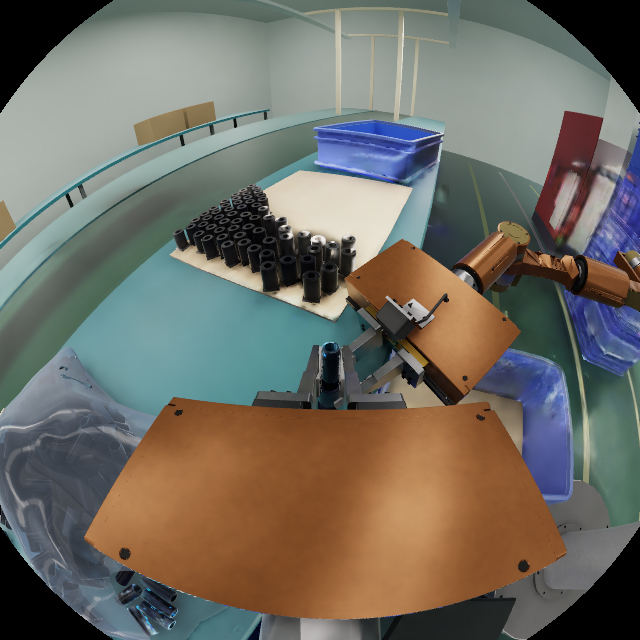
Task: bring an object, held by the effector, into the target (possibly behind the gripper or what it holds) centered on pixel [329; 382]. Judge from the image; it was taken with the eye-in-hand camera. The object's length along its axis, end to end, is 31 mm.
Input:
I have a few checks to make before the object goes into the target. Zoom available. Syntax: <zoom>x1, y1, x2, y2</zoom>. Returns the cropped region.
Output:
<zoom>280, 320, 380, 420</zoom>
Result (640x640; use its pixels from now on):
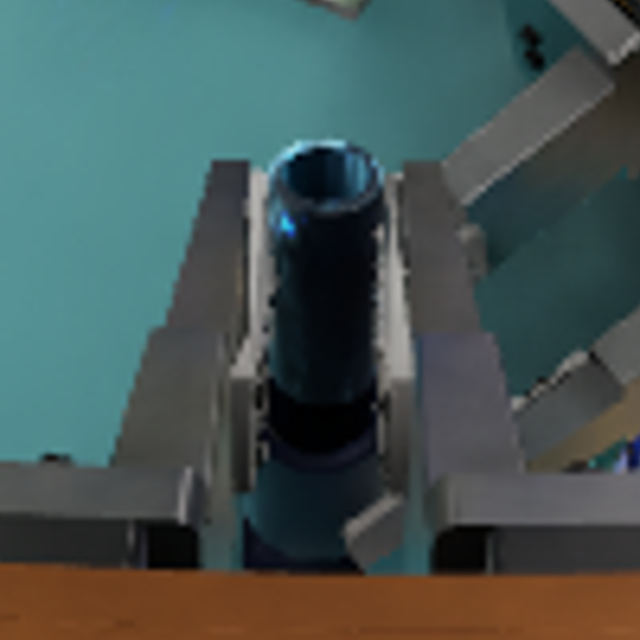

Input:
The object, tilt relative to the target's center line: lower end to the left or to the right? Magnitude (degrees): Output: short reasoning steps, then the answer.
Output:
Lower end at (324, 369)
30 mm back along its center line: (325, 181)
If it were straight, that would be at (329, 234)
The difference has a component of 5.0 px to the left
At about 9.42 px/mm, that's 5.0 / 9.42 = 0.5 mm
Its back end leans asin(0.5 / 30) = 1° that way, so its lower end points to the right
Answer: 1 degree right

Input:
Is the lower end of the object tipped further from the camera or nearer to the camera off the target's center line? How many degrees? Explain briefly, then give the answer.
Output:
Lower end at (324, 369)
30 mm back along its center line: (325, 181)
If it were straight, that would be at (329, 234)
The difference has a component of 57.9 px further from the camera
At about 7.84 px/mm, that's 57.9 / 7.84 = 7.4 mm
Its back end leans asin(7.4 / 30) = 14° that way, so its lower end points nearer to the camera
Answer: 14 degrees nearer

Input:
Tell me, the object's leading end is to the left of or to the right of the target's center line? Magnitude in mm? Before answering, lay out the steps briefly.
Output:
Lower end at (324, 369), target at (319, 402)
Gap along the axis ≈ 8.8 mm
Pushed straight in, it lands at (322, 402)
Its miss has a component of 3.8 px to the right
Scale that way ≈ 8.08 px/mm
Offset = 3.8 / 8.08 = 0.5 mm
Answer: 0.5 mm right

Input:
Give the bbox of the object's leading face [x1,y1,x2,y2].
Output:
[271, 331, 376, 408]

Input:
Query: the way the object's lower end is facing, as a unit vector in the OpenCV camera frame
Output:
[0.02, 0.82, 0.57]
